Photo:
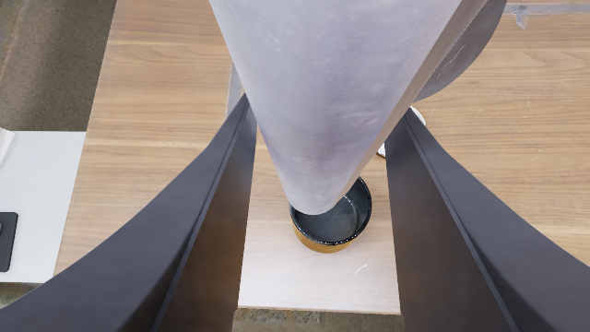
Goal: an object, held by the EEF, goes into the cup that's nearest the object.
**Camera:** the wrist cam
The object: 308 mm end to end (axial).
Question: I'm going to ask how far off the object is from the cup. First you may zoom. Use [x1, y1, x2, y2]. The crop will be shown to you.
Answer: [150, 20, 450, 320]
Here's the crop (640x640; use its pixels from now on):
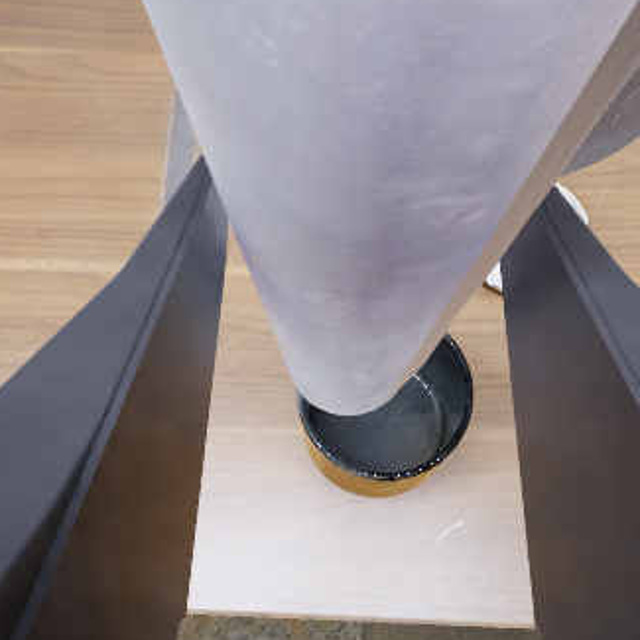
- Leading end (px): (347, 354)
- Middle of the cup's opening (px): (384, 389)
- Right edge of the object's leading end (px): (409, 354)
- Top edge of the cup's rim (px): (382, 310)
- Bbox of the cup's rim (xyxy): [302, 311, 467, 472]
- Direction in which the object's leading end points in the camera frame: [0.03, 0.21, 0.98]
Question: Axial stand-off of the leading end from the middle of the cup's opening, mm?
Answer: Unclear from nearly end-on: roughly 108 to 151 mm. A look from the side would help.
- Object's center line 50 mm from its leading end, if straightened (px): (350, 313)
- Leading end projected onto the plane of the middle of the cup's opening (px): (344, 413)
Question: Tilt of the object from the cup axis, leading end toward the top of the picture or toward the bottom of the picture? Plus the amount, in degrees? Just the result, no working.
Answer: Up, 6°
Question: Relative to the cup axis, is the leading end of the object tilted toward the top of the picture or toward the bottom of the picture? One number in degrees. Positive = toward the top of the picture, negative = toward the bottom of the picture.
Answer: 6
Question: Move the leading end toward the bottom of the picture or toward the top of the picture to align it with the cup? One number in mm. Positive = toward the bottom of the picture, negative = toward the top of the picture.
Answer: -12.4
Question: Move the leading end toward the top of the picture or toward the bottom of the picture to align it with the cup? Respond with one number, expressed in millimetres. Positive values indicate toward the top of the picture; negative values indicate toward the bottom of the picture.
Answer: 12.4
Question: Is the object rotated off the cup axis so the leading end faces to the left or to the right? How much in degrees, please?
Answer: 0°
